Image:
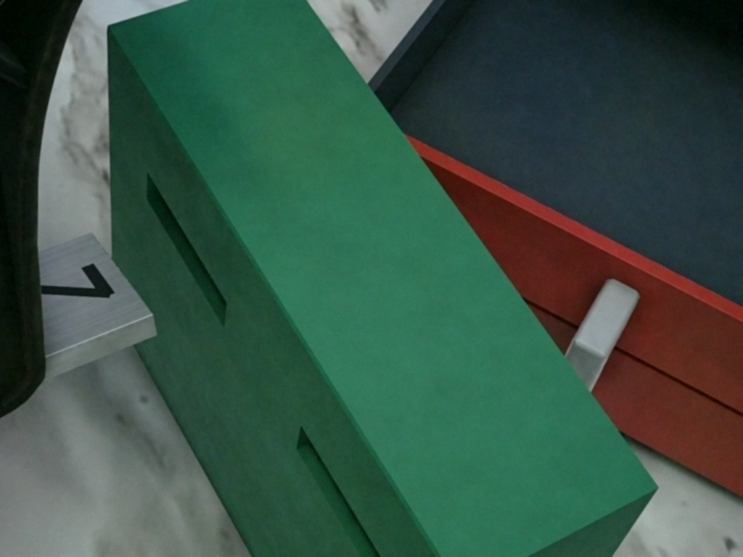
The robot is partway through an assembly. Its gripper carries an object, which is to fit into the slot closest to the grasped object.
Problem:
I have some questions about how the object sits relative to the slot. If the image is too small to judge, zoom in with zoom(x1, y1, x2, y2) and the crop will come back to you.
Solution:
zoom(30, 150, 340, 460)
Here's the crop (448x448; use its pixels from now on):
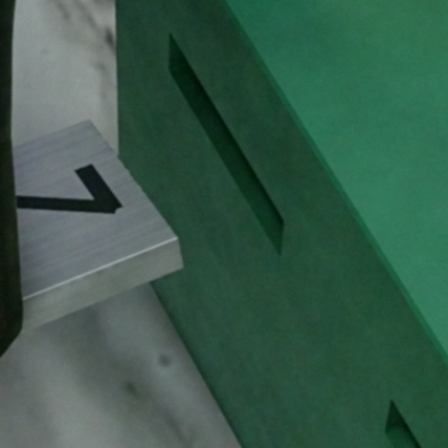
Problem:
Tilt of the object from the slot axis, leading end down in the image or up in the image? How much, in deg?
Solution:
0°
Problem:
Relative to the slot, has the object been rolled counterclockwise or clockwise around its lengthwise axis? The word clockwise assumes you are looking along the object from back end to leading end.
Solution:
counterclockwise
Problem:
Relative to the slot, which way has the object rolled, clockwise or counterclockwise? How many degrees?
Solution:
19° counterclockwise
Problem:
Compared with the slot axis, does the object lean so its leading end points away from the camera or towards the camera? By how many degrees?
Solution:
1° towards
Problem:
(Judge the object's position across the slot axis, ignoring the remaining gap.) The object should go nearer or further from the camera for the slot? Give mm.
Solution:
Nearer, 5 mm.
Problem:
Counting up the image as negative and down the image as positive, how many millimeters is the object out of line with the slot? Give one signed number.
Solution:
+2 mm
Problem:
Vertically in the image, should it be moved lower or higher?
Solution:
Higher
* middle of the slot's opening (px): (224, 142)
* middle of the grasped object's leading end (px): (135, 190)
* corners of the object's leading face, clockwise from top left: (89, 117), (178, 237), (184, 268), (95, 148)
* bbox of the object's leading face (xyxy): [89, 117, 184, 268]
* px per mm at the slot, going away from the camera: 1.8
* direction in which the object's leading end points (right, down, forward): [0.86, -0.35, 0.37]
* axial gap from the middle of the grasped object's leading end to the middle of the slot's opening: 14 mm
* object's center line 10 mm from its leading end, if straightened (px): (73, 214)
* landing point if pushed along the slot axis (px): (219, 158)
